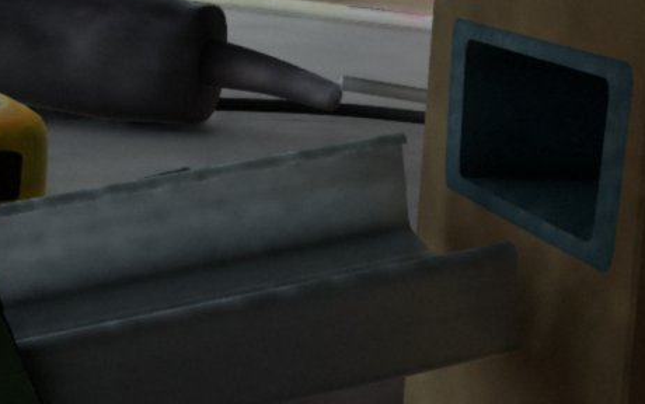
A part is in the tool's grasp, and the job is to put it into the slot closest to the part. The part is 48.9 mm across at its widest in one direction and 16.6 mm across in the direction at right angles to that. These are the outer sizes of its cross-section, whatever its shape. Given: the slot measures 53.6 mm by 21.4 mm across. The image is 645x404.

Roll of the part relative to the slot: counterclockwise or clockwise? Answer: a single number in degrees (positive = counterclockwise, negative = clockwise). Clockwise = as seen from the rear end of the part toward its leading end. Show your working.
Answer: Across its leading end, its midline runs from [453, 183] to [459, 287]
Matched to the slot, that would run from [449, 180] to [462, 290]
So it's rolled about 10° clockwise
So: -10
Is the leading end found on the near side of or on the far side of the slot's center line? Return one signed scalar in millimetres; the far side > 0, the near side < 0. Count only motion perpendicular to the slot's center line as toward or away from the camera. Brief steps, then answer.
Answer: Leading end at [456, 236], slot at [524, 132]
Gap along the axis ≈ 5.2 mm
Pushed straight in, it lands at [489, 236]
Its miss has a component of 33.1 px to the far side
Scale that way ≈ 2.55 px/mm
Offset = 33.1 / 2.55 = 13.0 mm
So: +13.0
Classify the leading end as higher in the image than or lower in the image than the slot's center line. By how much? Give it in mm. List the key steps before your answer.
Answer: Leading end at [456, 236], slot at [524, 132]
Gap along the axis ≈ 5.2 mm
Pushed straight in, it lands at [489, 236]
Its miss has a component of 104.9 px toward the bottom of the picture
Scale that way ≈ 7.01 px/mm
Offset = 104.9 / 7.01 = 15.0 mm
So: Lower, 15.0 mm
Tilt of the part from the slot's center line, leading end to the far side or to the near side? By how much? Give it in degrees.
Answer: Near side, 2°
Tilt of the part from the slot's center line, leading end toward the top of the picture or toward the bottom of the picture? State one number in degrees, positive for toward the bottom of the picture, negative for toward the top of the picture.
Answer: -12
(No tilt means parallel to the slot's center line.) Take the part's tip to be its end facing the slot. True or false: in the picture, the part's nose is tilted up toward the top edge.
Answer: True
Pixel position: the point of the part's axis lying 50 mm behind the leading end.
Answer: [115, 304]
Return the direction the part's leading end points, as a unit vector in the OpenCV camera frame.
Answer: [0.95, -0.16, 0.28]
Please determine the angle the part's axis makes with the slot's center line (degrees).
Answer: 12°
